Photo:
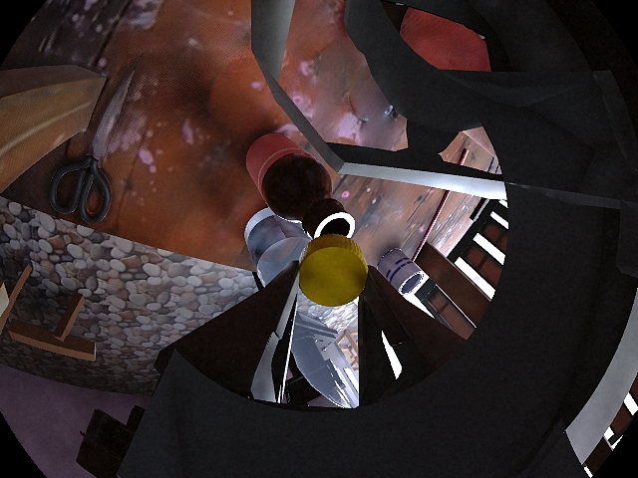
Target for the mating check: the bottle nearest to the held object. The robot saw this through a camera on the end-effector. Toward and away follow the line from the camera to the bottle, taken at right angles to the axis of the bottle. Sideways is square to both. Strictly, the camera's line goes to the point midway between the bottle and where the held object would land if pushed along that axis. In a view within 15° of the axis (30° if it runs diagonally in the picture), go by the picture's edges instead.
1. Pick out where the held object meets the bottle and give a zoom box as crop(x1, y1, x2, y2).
crop(260, 150, 410, 300)
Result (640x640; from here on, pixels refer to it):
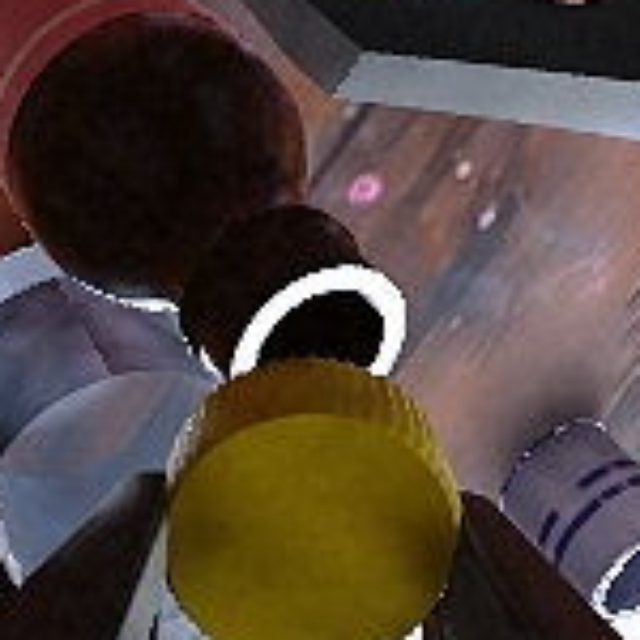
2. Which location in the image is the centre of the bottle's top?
(321, 352)
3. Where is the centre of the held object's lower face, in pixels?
(307, 489)
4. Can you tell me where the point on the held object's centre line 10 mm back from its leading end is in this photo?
(309, 531)
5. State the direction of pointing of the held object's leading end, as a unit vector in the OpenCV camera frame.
[0.02, -0.34, 0.94]
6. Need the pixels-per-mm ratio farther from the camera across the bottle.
5.3
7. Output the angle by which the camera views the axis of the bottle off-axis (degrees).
47 degrees
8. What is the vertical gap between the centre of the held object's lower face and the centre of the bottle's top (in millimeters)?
21.0 mm
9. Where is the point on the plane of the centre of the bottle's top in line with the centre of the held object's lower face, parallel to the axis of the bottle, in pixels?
(228, 379)
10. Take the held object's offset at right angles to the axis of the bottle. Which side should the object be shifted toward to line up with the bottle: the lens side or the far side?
the far side
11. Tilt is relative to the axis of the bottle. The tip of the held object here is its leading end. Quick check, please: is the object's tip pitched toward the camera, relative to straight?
No
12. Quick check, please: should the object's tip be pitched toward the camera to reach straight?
Yes
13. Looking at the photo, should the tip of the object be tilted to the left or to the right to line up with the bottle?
To the left.
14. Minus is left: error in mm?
-11.3 mm
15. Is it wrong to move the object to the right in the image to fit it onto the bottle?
No
